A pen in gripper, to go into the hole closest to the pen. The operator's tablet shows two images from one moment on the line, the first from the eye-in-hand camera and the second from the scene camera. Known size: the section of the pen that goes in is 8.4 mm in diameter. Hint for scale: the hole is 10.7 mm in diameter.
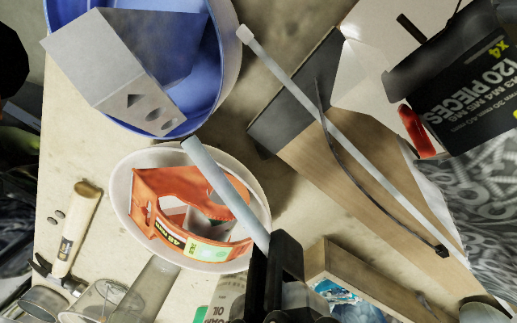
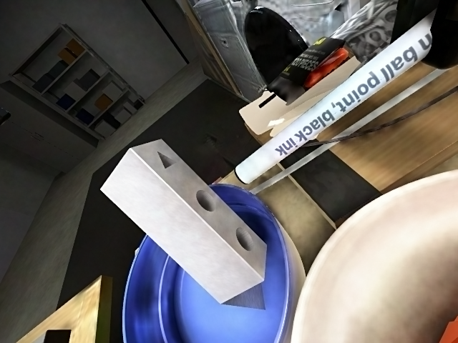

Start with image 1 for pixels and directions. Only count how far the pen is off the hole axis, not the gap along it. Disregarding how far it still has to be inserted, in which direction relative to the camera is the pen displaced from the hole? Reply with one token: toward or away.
away

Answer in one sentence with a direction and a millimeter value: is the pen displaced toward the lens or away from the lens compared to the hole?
It is displaced 2 mm away from the lens.

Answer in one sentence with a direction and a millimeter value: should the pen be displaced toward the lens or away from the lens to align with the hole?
It should be displaced 2 mm toward the lens.

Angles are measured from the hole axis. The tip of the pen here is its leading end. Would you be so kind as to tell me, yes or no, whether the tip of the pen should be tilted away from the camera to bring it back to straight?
Yes

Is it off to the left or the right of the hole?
right

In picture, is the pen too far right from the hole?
Yes
